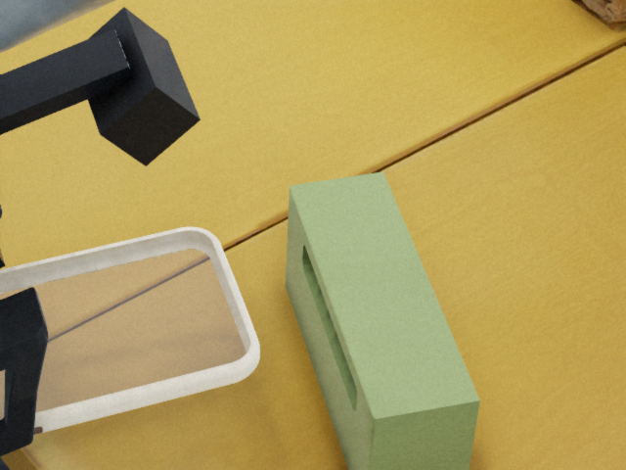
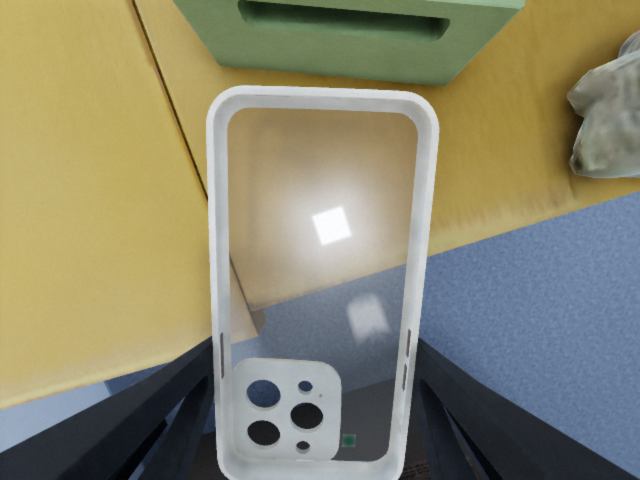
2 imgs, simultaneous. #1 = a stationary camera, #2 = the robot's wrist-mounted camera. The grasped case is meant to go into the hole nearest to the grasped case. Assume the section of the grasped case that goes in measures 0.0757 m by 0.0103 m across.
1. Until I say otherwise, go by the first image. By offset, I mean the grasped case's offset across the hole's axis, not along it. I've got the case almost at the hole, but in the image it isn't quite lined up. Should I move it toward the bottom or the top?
bottom

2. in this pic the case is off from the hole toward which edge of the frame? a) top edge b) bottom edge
a

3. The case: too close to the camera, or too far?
Too close

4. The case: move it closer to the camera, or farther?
Farther

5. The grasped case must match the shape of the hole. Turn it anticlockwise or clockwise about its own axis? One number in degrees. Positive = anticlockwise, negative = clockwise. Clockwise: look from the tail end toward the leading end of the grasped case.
0

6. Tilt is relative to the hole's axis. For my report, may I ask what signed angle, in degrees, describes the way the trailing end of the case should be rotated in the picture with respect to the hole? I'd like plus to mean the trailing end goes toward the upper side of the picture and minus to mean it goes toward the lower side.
+5°

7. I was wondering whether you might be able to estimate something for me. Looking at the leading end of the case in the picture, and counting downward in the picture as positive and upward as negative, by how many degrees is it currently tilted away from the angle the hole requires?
-5°

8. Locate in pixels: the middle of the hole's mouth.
(328, 326)

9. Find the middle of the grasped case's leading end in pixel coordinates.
(239, 294)

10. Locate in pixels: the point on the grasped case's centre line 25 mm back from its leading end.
(174, 310)

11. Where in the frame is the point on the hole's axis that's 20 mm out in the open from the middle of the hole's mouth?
(277, 334)

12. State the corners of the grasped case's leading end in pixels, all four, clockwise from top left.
(217, 230), (262, 345), (263, 361), (218, 247)

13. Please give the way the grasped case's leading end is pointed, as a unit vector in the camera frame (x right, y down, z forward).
[0.95, -0.23, 0.20]

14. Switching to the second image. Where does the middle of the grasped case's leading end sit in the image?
(323, 90)

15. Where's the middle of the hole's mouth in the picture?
(342, 22)

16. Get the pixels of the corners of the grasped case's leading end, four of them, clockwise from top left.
(224, 81), (422, 88), (412, 98), (234, 92)

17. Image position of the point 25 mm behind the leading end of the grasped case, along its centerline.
(320, 169)

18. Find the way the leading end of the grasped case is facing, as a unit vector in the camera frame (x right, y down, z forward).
[0.03, -0.98, -0.17]

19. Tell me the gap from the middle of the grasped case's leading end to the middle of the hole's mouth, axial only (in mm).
33.9

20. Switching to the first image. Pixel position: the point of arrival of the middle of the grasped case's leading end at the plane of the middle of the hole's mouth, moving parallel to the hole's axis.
(328, 280)
